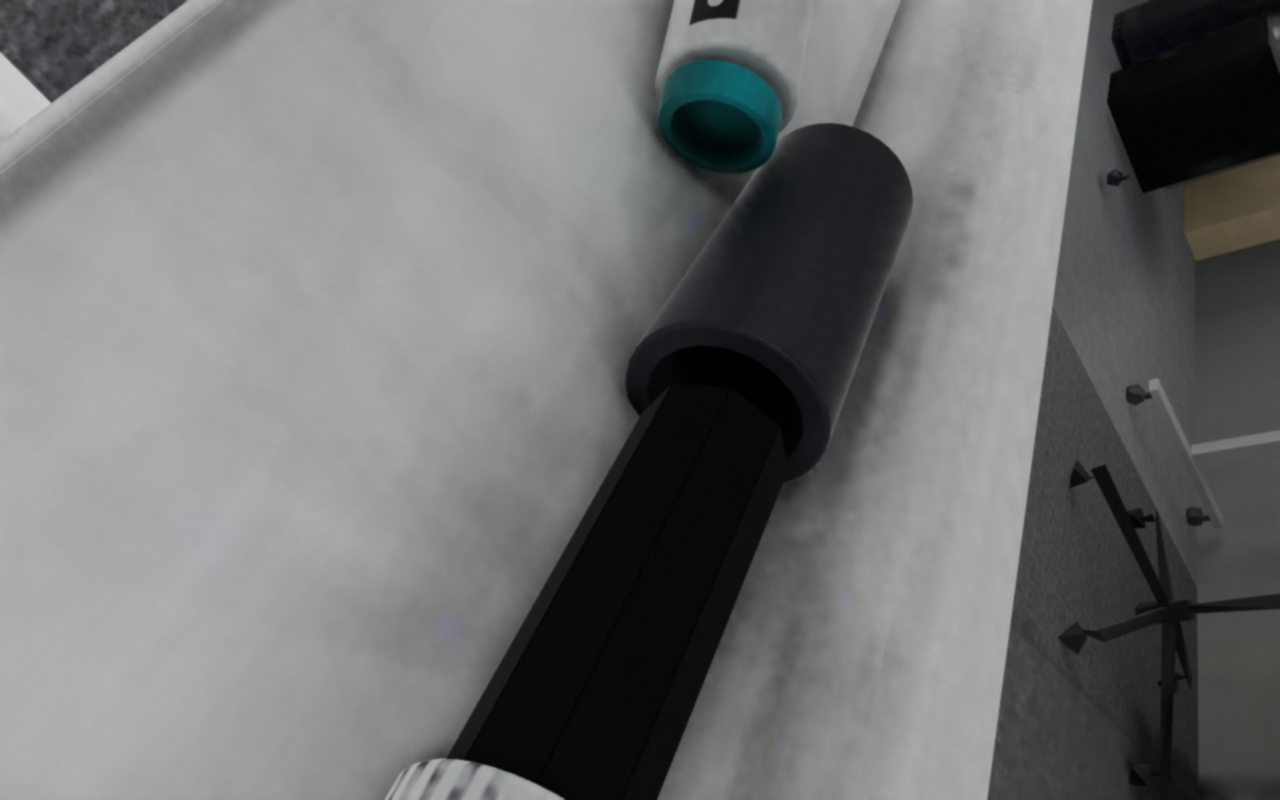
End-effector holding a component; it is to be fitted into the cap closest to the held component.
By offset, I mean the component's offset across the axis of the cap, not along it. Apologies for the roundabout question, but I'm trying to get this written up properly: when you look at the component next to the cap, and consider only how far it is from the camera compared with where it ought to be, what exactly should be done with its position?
Move it farther from the camera
